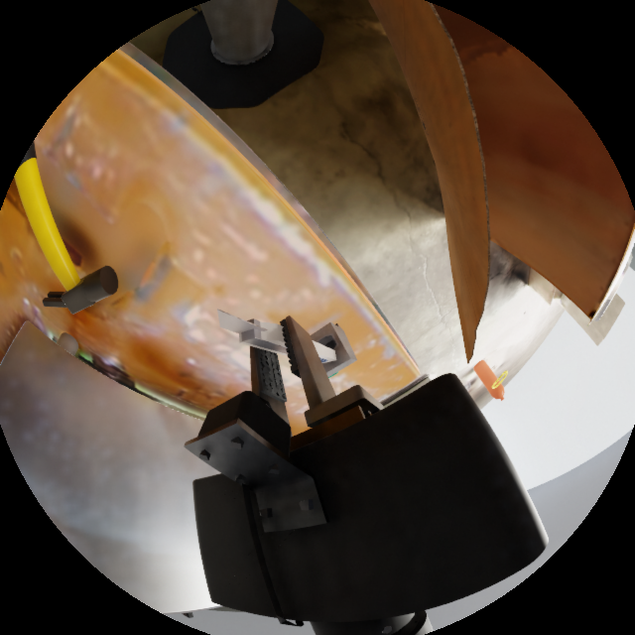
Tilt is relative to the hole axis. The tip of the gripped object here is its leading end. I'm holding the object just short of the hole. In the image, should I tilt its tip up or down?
Up
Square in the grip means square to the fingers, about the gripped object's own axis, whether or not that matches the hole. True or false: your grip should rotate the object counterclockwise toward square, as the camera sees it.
True
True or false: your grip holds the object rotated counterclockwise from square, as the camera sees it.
False
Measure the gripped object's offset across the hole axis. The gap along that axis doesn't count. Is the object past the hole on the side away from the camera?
No
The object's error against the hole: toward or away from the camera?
Toward
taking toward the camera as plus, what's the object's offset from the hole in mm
+5 mm
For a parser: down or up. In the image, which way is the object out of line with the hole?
down
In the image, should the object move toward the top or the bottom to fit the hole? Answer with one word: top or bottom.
top
